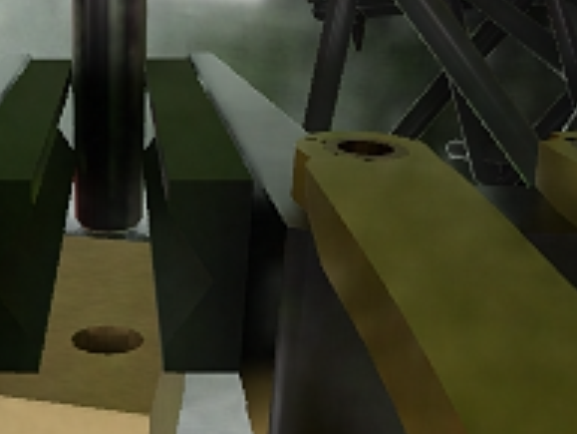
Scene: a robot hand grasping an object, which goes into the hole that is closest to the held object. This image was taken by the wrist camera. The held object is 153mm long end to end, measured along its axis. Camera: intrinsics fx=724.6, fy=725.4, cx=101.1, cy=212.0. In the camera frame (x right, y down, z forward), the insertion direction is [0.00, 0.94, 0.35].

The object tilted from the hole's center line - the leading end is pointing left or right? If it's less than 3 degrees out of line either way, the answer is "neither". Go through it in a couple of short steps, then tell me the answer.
Leading end at (108, 224)
30 mm back along its center line: (109, 63)
If it were straight, that would be at (110, 62)
The difference has a component of 0.8 px left
At about 5.86 px/mm, that's 0.8 / 5.86 = 0.1 mm
Its back end leans asin(0.1 / 30) = 0° that way
=> neither
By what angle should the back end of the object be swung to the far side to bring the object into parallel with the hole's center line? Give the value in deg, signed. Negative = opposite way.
+3
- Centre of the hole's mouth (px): (107, 339)
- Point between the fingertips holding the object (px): (109, 116)
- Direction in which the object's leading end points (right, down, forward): [0.00, 0.91, 0.41]
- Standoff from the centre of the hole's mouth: 25.3 mm
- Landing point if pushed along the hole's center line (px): (108, 343)
